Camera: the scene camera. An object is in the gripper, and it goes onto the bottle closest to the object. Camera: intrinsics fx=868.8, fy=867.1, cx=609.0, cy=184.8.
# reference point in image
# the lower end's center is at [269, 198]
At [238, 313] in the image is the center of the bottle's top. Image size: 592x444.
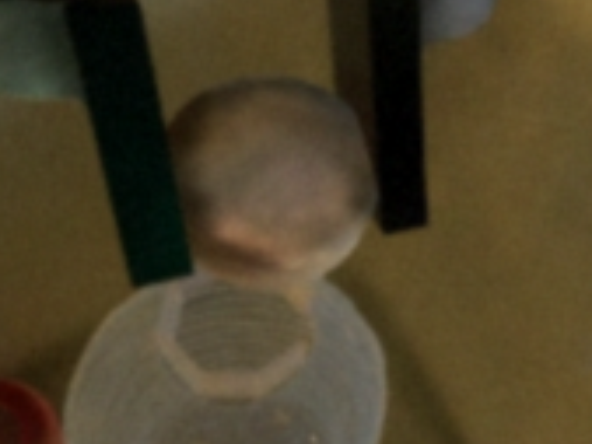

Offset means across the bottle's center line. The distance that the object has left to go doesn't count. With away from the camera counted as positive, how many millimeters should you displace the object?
-12.0 mm
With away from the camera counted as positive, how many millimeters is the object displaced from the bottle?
12.0 mm
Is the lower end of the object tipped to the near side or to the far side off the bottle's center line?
far side
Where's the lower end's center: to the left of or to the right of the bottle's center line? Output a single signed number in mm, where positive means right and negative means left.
4.0
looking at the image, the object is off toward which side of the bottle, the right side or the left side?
the right side
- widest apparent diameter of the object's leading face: 206 px
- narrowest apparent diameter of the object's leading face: 178 px
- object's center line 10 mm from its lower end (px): [272, 174]
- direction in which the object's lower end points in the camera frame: [-0.39, 0.35, 0.85]
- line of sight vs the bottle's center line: 19 degrees
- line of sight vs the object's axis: 20 degrees
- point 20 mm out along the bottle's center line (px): [237, 266]
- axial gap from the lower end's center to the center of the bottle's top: 16.6 mm
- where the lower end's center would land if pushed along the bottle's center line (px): [266, 242]
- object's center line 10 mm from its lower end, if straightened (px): [270, 167]
